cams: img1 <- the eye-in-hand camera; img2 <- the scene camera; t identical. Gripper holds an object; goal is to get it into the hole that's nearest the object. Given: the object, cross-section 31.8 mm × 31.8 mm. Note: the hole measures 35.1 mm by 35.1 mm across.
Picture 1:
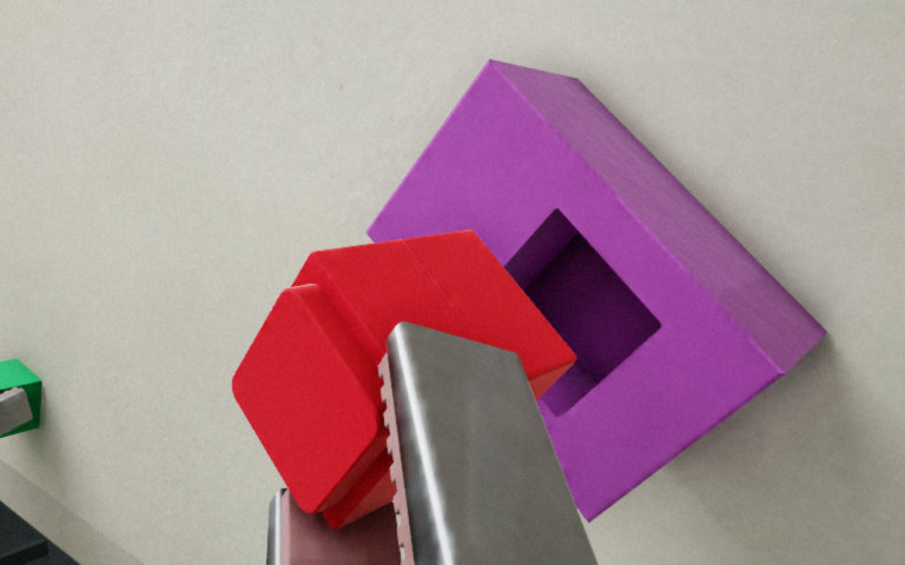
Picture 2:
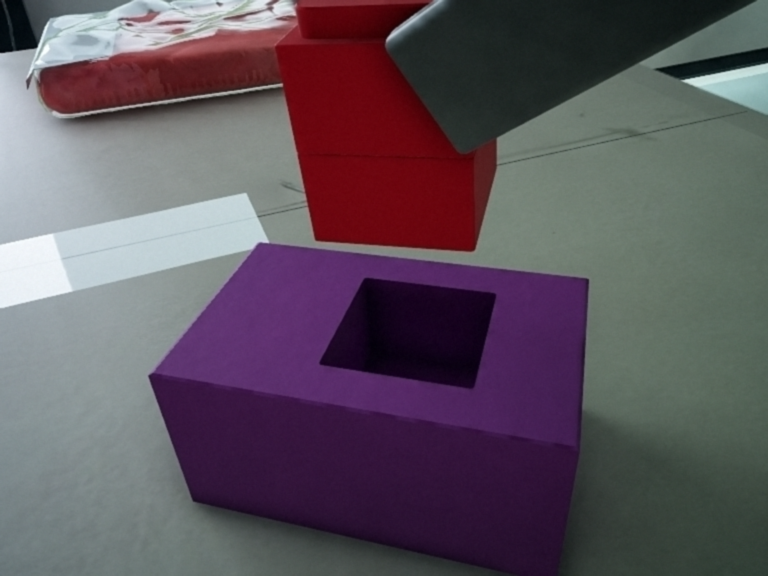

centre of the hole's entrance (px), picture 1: (557, 315)
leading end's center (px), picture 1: (477, 344)
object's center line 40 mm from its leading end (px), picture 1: (314, 397)
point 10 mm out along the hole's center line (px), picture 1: (535, 322)
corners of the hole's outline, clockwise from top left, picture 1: (556, 206), (663, 325), (557, 420), (468, 307)
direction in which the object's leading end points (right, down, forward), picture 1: [0.64, -0.14, 0.75]
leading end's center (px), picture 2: (410, 202)
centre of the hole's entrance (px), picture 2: (412, 326)
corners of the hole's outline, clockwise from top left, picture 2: (364, 277), (496, 293), (473, 389), (318, 364)
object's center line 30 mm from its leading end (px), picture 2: (397, 60)
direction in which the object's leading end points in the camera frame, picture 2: [0.10, 0.77, 0.62]
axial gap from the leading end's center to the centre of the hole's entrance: 33.3 mm
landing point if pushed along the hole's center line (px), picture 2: (414, 326)
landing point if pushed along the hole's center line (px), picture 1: (558, 316)
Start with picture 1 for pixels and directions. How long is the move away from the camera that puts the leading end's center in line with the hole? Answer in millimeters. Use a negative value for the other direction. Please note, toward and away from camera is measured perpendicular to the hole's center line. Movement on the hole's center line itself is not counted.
0.2
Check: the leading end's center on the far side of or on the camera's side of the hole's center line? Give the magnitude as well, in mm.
camera's side, 0.2 mm
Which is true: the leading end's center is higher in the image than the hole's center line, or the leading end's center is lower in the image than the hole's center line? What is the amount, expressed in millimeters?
lower, 0.3 mm
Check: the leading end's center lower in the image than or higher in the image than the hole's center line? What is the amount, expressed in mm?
lower, 0.3 mm
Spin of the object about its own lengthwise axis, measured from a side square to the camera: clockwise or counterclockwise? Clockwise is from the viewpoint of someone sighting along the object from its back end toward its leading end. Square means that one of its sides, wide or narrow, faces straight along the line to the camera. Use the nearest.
counterclockwise
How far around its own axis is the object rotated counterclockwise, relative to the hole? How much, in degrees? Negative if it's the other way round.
1
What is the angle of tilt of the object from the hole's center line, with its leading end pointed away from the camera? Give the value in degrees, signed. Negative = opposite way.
-4
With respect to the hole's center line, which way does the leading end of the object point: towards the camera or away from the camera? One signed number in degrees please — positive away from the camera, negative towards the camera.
-4
